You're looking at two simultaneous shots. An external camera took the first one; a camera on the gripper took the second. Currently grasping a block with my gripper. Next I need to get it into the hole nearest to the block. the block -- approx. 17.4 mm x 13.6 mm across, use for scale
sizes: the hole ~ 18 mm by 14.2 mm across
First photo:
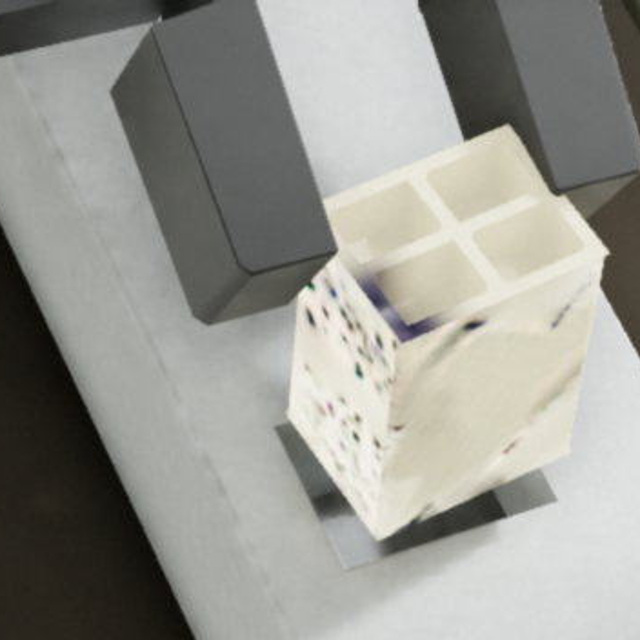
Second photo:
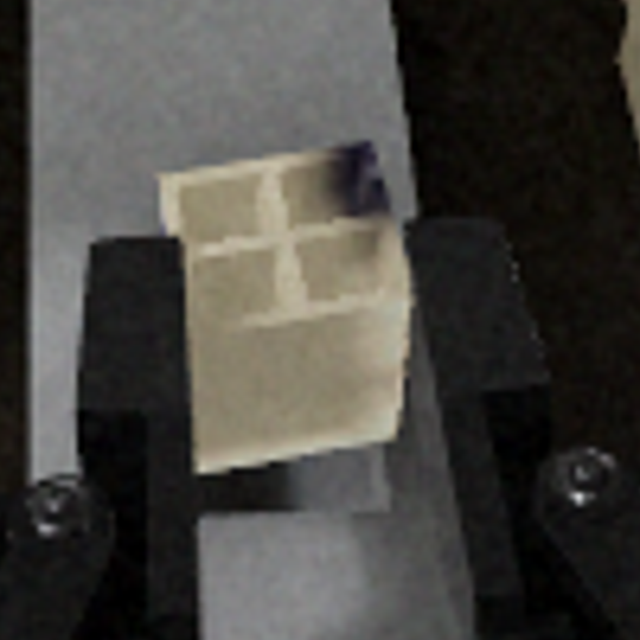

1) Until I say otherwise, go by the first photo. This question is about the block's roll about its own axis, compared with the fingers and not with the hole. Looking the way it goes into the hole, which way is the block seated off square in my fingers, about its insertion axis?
Counterclockwise

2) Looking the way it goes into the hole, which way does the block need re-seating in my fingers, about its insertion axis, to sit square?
Clockwise

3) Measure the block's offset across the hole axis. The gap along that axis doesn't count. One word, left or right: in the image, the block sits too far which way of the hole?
right

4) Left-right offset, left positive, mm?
-0.7 mm

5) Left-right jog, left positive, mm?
0.7 mm

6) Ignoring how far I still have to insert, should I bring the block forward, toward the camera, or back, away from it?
I should bring it back.

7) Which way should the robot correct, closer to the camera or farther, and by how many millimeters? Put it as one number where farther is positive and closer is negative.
+1.4 mm

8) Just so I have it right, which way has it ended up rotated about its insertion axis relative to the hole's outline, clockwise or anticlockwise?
Anticlockwise

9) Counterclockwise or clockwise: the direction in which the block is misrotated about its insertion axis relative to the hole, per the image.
counterclockwise

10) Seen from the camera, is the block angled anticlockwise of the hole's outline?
Yes
